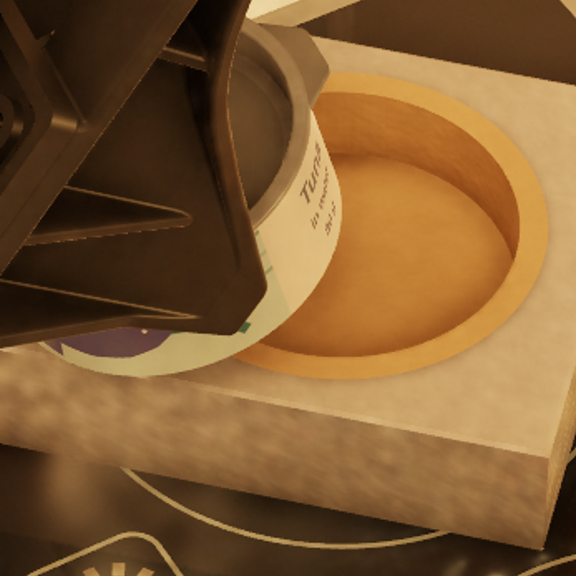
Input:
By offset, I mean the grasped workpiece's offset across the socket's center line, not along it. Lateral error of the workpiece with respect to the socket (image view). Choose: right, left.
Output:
Left

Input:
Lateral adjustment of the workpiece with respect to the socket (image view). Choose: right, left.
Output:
Right

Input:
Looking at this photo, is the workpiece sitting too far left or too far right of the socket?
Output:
It's sitting too far left.

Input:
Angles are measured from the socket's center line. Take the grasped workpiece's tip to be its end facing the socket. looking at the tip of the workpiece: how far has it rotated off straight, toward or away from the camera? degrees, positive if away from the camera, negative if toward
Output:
+4°

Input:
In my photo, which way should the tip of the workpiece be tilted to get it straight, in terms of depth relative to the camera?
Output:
Toward the camera

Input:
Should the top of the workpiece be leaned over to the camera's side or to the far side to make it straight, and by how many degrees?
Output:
To the far side, 4 degrees.

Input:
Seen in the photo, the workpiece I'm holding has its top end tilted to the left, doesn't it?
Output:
Yes

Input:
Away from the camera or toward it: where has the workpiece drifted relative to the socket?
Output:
Toward it

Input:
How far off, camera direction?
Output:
11.4 mm too close to the camera.
